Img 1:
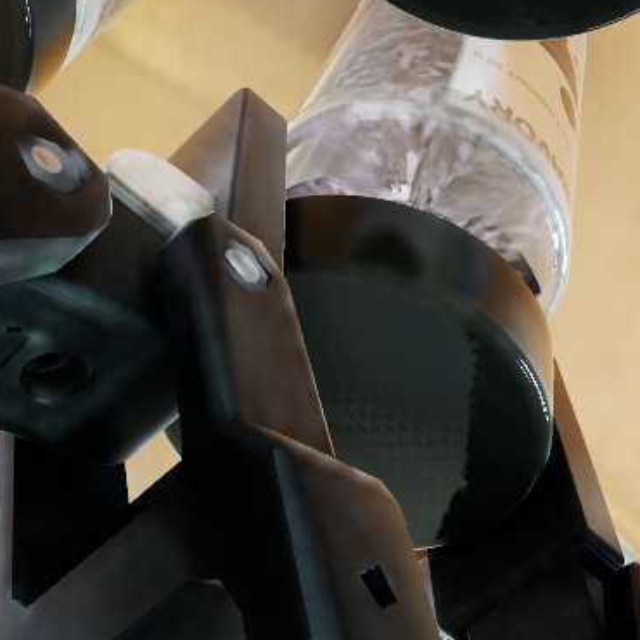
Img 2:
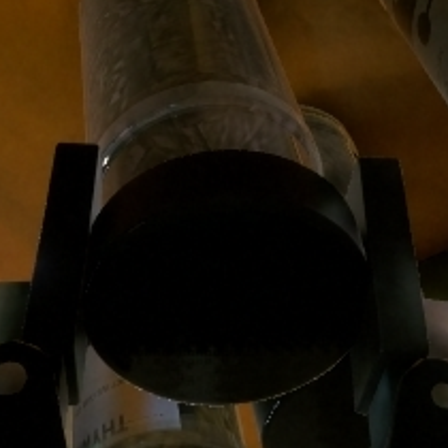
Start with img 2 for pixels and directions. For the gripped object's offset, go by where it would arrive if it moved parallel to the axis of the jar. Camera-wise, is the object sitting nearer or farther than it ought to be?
nearer
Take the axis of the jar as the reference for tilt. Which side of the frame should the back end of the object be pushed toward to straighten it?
Right
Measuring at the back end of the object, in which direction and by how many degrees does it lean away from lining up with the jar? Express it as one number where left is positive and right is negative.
+5°
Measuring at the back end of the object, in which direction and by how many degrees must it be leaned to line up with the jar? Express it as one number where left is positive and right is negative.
-5°
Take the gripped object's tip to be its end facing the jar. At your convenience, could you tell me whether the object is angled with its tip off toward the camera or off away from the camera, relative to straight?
Away
